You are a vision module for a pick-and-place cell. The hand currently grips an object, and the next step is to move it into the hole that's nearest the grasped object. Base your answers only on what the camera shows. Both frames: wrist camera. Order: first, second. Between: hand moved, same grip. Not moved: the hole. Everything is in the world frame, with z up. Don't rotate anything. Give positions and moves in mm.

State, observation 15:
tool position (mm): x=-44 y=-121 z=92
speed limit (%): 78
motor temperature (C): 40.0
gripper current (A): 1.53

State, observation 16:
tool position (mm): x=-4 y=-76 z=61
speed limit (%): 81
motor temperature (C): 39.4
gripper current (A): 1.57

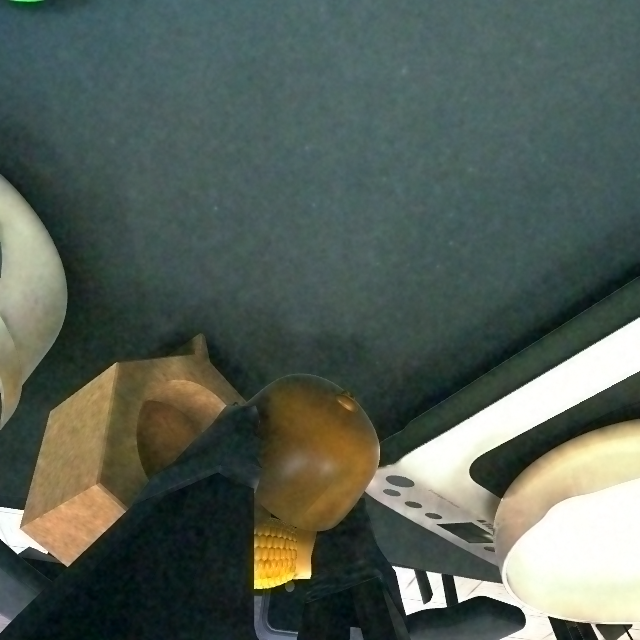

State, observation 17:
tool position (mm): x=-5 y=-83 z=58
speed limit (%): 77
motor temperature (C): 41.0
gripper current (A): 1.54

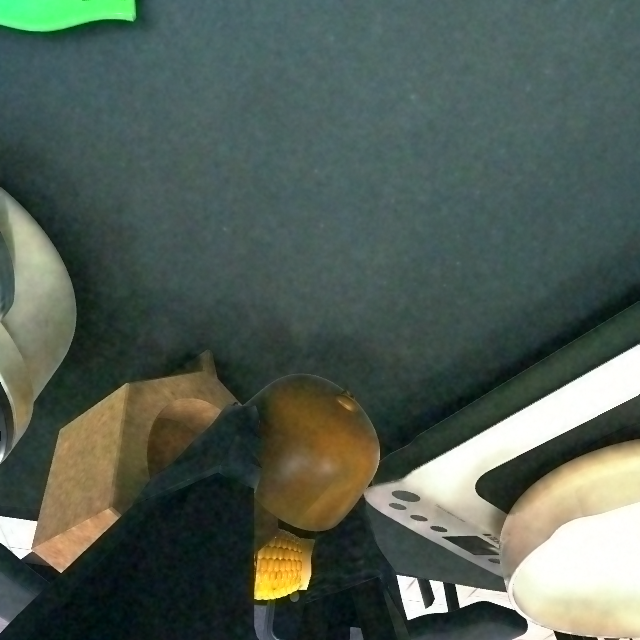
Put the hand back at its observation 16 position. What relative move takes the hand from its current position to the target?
x=1 y=7 z=3

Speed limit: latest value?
77%
